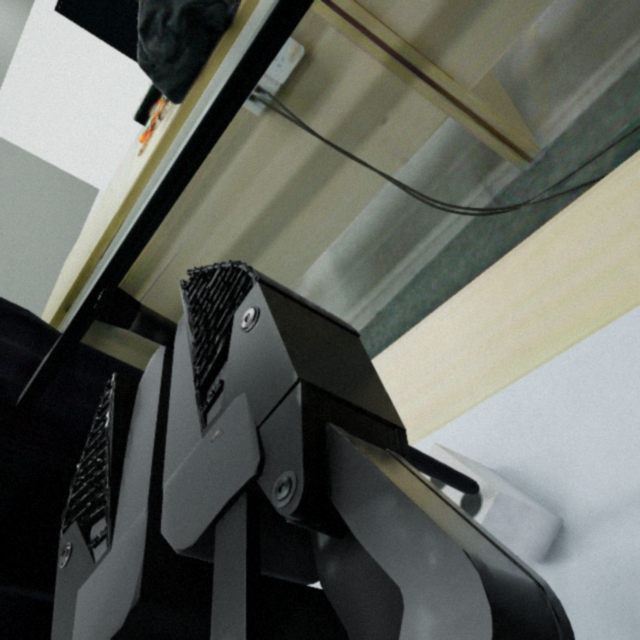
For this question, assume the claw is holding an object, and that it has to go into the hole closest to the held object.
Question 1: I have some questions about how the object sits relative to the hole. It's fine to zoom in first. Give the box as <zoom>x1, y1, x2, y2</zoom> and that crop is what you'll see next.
<zoom>410, 440, 530, 560</zoom>
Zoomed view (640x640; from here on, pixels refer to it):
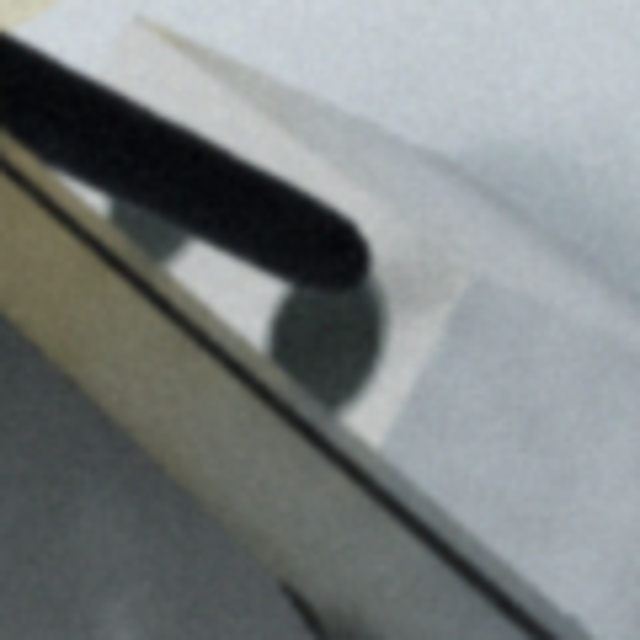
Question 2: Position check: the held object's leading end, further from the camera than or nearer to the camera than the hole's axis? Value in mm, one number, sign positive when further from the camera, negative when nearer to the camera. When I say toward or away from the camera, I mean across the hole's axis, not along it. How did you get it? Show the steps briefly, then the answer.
Leading end at (357, 269), hole at (324, 339)
Gap along the axis ≈ 2.7 mm
Pushed straight in, it lands at (385, 280)
Its miss has a component of 37.4 px nearer to the camera
Scale that way ≈ 10.48 px/mm
Offset = 37.4 / 10.48 = 3.6 mm
Final answer: -3.6
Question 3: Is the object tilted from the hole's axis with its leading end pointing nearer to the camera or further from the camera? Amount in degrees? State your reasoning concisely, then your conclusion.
If it were straight, the object would be seen about 46° from end-on
It's seen about 45° from end-on
Its rear end leans 46 - 45 = 1° nearer to the camera, so its leading end points further from the camera
Final answer: Further, 1°
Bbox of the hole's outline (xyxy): [269, 267, 380, 414]
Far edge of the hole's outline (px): (275, 318)
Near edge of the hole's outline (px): (374, 362)
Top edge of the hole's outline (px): (349, 269)
